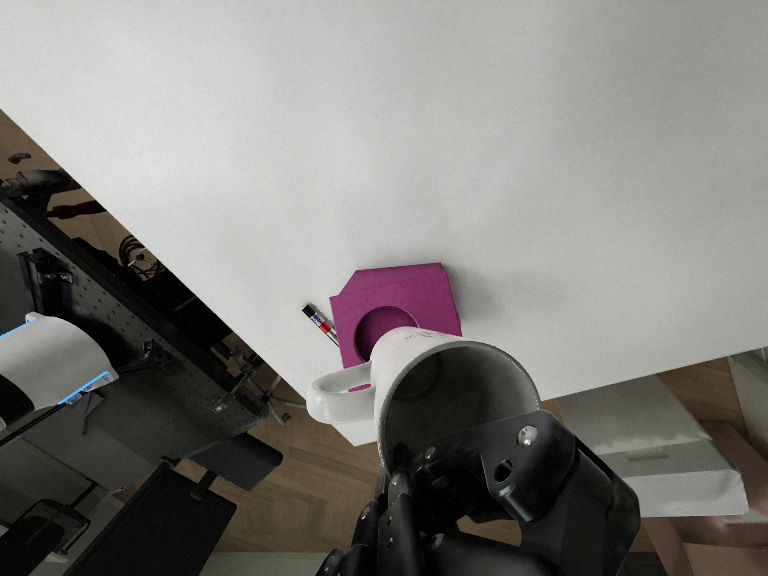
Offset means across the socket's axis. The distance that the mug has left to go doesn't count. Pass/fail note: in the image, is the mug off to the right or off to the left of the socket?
Off to the right
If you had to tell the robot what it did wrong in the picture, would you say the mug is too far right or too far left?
I'd say it's too far right.
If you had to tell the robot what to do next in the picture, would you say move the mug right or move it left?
I'd say move it left.
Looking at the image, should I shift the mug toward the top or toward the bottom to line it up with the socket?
Shift it toward the top of the image.
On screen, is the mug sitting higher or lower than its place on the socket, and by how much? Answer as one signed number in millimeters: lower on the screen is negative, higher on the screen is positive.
-18.9 mm
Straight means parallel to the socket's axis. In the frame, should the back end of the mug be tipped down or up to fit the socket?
up
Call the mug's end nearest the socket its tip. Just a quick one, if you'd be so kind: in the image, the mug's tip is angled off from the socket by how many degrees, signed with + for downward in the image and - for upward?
-3°
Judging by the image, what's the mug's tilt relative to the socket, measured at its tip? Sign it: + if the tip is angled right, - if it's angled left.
-9°
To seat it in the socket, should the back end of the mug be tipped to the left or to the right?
left
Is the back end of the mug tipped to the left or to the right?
right
